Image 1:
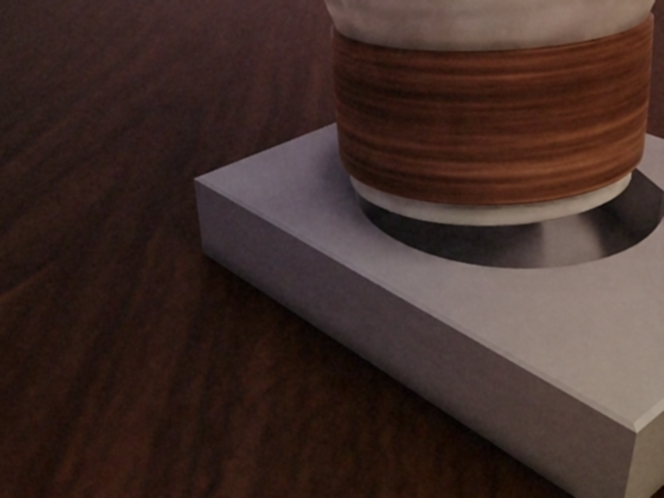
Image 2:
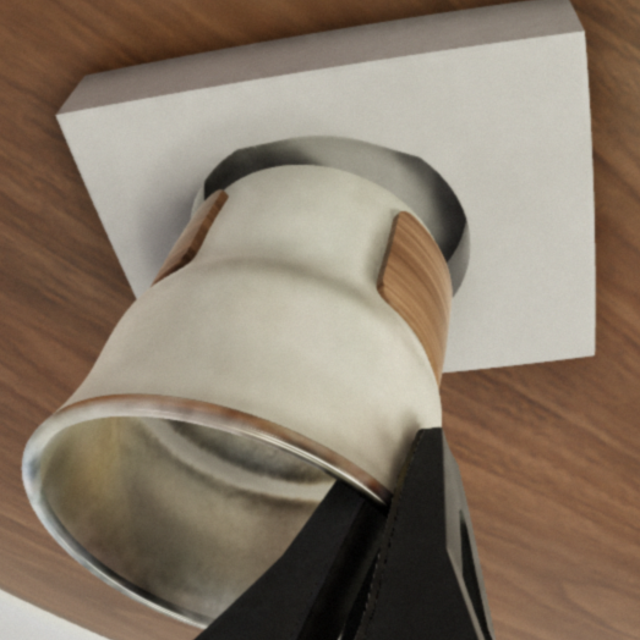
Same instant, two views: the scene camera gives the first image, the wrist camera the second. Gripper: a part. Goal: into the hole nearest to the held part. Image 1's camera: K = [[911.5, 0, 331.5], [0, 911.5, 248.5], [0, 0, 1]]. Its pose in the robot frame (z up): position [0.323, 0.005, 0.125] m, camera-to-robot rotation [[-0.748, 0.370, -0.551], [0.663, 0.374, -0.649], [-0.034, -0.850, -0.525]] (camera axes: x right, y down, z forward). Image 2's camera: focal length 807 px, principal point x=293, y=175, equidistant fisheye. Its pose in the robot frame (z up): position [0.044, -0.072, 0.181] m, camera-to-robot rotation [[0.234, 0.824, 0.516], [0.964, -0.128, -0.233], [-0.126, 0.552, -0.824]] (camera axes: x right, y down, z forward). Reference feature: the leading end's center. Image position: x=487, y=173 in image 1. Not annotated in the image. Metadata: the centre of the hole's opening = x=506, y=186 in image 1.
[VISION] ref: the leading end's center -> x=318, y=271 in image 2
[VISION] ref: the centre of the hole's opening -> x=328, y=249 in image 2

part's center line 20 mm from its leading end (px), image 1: x=487, y=90
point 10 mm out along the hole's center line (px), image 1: x=509, y=148
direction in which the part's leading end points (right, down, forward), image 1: [0.07, 0.90, 0.42]
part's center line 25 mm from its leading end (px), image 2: x=294, y=337
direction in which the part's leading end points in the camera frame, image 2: [0.24, -0.52, 0.82]
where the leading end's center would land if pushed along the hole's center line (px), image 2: x=320, y=262
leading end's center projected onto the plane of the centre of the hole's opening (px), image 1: x=486, y=187

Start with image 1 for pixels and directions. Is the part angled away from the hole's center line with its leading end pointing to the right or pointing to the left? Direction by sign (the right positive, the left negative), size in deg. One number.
3

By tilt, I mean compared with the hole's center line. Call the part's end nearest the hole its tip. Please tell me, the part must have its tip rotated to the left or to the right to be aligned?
To the left.

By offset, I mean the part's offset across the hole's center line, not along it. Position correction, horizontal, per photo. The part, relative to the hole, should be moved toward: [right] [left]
Right

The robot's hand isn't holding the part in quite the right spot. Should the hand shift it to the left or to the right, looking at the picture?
It should shift it to the right.

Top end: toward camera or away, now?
away

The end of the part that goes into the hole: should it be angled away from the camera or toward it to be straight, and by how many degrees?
Away from the camera, 6°

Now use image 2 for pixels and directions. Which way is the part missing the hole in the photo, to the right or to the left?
It's missing it to the left.

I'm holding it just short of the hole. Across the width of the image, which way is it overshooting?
To the left.
